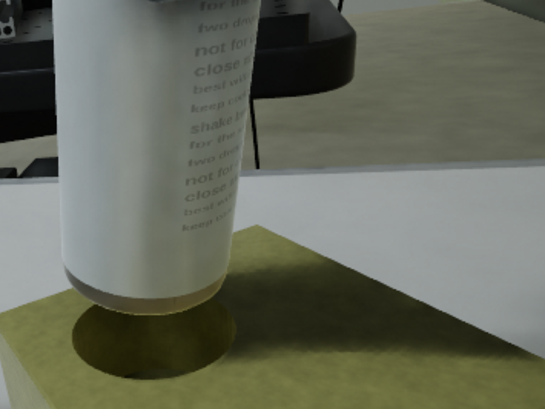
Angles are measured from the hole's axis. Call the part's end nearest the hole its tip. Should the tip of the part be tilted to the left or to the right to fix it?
The tip should be tilted to the right.
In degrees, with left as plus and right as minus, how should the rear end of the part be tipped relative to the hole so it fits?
+7°
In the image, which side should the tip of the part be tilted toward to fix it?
Right
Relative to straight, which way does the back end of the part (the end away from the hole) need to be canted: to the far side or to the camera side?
Far side
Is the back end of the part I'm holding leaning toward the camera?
Yes.
